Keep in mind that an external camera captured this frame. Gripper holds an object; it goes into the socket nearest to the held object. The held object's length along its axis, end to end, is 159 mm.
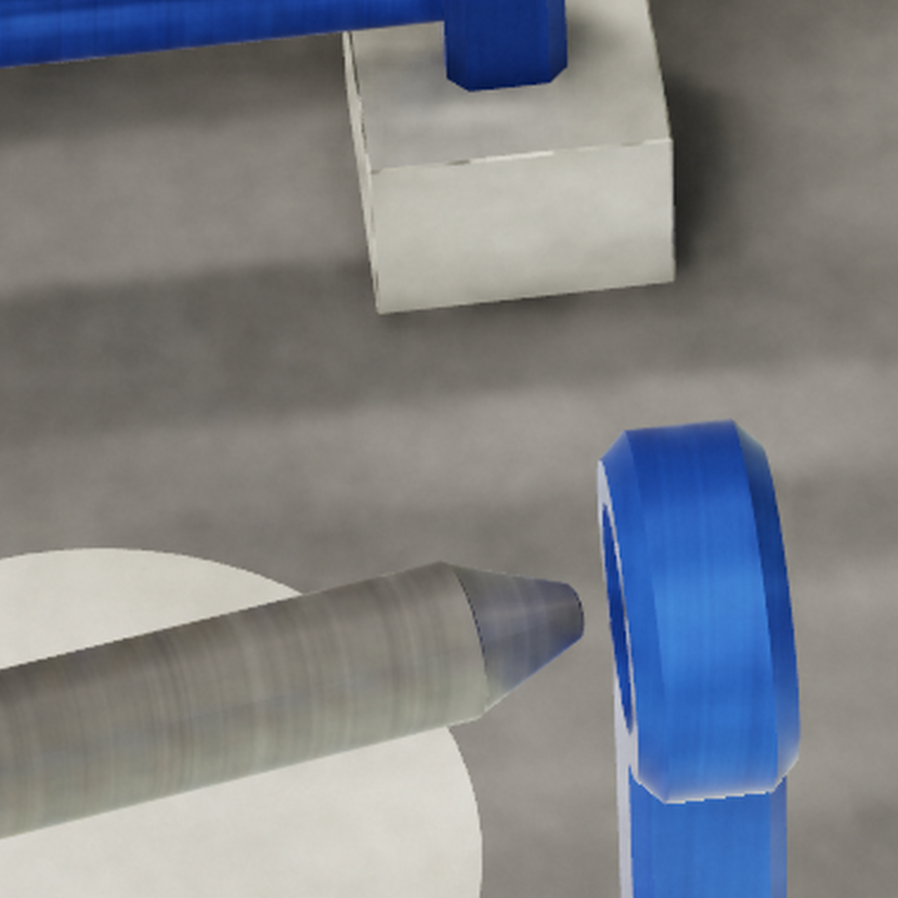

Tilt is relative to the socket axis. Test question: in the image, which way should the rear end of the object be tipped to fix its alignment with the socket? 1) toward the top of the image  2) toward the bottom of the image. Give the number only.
1
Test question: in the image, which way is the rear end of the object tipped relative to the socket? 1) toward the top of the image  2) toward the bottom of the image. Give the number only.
2
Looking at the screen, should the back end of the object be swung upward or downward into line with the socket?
upward
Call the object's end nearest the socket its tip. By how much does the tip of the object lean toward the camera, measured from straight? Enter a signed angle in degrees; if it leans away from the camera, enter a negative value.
-12°
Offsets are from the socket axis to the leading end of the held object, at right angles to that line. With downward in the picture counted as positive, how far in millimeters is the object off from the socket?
-1.1 mm
